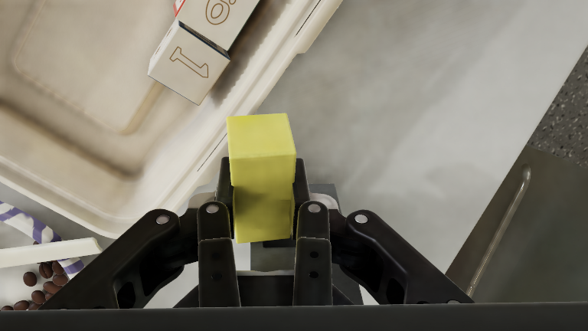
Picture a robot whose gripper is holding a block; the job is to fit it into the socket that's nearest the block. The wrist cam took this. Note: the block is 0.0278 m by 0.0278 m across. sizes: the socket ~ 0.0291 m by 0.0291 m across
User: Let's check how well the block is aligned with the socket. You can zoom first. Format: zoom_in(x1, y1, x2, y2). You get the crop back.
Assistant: zoom_in(170, 80, 390, 300)
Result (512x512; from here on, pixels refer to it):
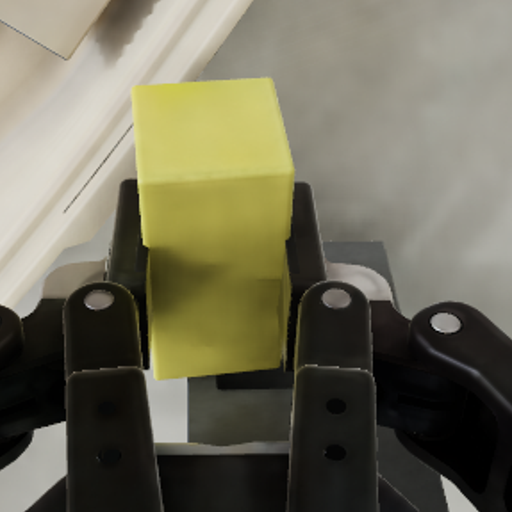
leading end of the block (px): [211, 326]
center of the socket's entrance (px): [278, 340]
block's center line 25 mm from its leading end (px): [210, 252]
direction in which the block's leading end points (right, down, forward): [-0.05, 0.71, 0.70]
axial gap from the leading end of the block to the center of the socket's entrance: 2.5 mm
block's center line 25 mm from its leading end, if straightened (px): [212, 243]
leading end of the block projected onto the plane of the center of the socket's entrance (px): [211, 333]
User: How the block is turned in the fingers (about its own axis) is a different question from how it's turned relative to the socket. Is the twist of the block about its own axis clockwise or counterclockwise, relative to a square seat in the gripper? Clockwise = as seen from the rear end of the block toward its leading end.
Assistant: counterclockwise
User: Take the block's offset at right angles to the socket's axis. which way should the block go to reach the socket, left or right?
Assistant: right
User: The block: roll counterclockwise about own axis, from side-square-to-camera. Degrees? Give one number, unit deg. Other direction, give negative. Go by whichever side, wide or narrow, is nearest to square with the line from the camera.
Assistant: 6
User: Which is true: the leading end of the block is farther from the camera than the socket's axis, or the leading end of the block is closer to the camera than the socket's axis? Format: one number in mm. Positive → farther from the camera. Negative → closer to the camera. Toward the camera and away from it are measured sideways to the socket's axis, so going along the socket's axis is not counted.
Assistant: 1.4
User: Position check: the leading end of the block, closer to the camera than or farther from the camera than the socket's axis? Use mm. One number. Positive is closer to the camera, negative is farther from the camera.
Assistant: -1.4
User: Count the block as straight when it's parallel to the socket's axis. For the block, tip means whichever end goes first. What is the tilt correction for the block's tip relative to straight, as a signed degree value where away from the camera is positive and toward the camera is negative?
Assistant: -7°
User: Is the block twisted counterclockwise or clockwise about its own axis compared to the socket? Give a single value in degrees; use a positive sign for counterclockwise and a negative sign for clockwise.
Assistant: 5
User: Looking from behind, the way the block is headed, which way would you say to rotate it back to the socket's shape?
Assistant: Clockwise.
